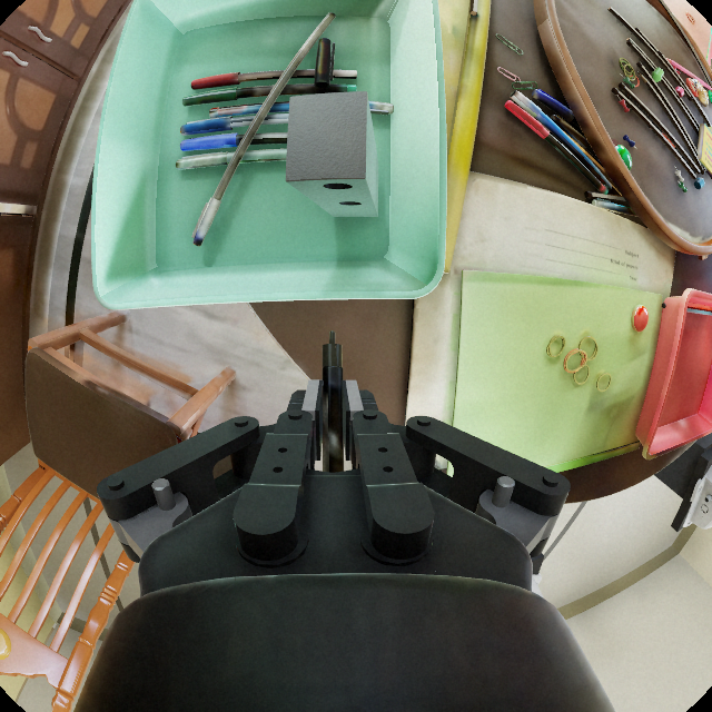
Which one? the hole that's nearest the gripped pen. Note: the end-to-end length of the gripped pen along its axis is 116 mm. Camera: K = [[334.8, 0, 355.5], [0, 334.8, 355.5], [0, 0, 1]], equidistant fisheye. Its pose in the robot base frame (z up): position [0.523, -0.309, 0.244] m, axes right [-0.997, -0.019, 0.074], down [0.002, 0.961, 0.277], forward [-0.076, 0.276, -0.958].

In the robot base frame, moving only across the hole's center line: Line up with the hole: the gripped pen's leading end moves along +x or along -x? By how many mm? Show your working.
Move right ≈ 1.7 mm, along [-1.00, 0.00, 0.01]
Move to the far side ≈ -4.4 mm, along [-0.01, 0.00, -1.00]
x: 1.7 × -1.0 + -4.4 × -0.01 = -1.7 mm
=> 1.7 mm -x

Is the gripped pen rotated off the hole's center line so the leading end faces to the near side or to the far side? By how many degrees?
25° to the far side

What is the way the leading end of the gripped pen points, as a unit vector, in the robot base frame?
[0.00, -0.91, -0.42]

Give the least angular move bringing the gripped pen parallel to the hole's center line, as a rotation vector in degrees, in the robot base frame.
[-25, 0, 0]

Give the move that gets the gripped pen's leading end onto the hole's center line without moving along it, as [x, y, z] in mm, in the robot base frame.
[-1.7, 0.0, 4.4]
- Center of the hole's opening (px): (337, 186)
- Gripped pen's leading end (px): (332, 330)
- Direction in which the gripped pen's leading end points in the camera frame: [-0.01, -0.99, 0.15]
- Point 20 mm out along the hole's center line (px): (337, 228)
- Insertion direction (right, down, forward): [0.02, -0.96, -0.28]
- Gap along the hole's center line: 68.3 mm
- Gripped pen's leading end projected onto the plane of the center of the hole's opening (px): (334, 188)
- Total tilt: 25°
